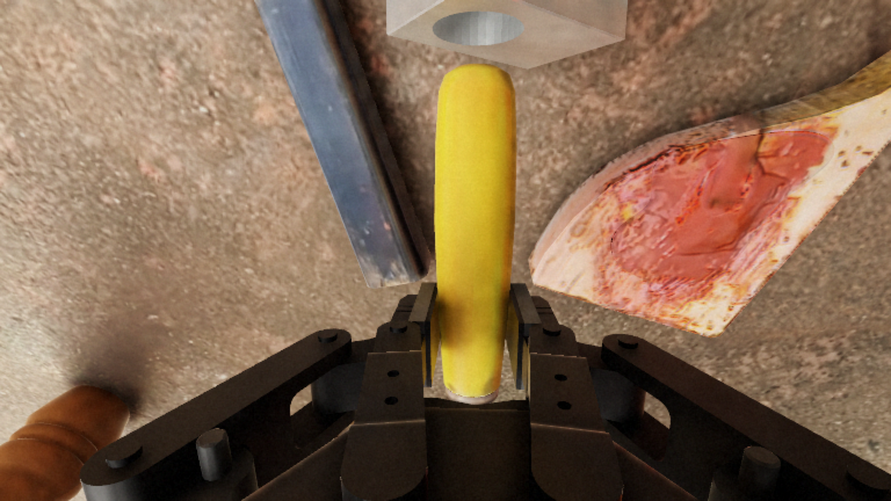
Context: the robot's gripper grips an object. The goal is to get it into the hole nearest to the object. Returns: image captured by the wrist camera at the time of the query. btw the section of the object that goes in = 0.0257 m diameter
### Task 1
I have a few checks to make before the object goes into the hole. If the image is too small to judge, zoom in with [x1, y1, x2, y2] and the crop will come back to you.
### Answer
[250, 0, 720, 470]
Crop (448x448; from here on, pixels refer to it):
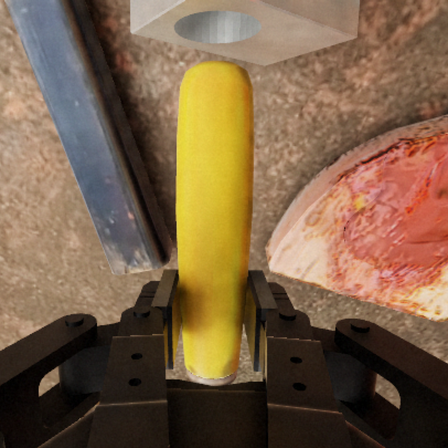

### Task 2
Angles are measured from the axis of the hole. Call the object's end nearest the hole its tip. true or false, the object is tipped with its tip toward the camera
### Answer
true

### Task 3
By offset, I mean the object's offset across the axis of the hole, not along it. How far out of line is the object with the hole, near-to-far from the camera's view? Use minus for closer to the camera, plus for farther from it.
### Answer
+2.4 mm
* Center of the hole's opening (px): (217, 28)
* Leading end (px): (216, 64)
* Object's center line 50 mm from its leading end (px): (214, 210)
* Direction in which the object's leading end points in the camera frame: [0.00, -0.98, -0.21]
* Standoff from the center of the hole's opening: 10.4 mm
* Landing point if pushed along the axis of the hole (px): (217, 31)
